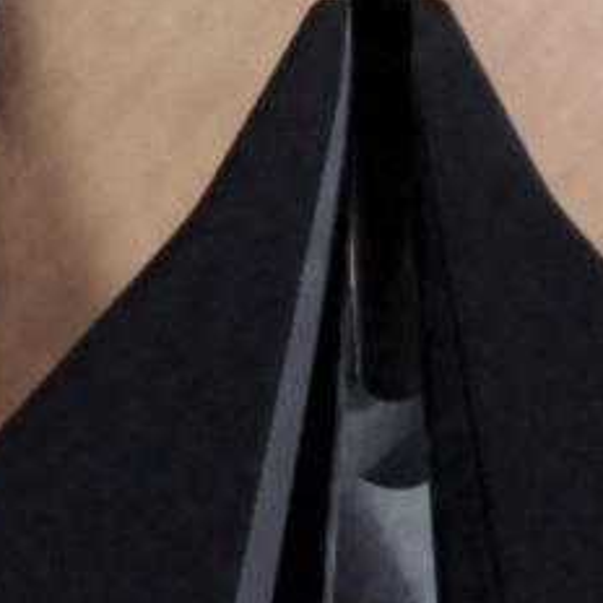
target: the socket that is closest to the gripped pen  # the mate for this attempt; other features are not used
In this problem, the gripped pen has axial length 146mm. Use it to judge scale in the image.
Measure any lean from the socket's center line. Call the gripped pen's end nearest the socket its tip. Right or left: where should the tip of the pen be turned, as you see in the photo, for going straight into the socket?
left
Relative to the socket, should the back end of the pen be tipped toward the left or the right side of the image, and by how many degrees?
Toward the right side, 13 degrees
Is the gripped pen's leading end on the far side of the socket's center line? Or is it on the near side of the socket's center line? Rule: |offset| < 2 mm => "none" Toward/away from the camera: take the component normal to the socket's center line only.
far side
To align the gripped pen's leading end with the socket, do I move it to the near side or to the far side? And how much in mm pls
near side, 4.4 mm
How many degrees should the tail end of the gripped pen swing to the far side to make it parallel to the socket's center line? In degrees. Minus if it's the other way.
-3
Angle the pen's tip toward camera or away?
away
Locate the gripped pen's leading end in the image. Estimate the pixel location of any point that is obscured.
(395, 376)
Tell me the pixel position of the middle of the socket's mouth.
(389, 431)
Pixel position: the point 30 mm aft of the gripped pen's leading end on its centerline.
(386, 103)
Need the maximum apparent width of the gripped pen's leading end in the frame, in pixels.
76 px
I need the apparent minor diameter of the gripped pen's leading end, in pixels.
60 px
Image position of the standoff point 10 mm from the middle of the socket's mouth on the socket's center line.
(408, 349)
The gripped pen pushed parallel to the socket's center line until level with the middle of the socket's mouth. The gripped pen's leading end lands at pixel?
(391, 391)
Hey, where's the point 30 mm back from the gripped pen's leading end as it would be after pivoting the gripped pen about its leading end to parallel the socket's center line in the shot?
(454, 125)
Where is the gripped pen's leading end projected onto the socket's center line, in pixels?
(393, 415)
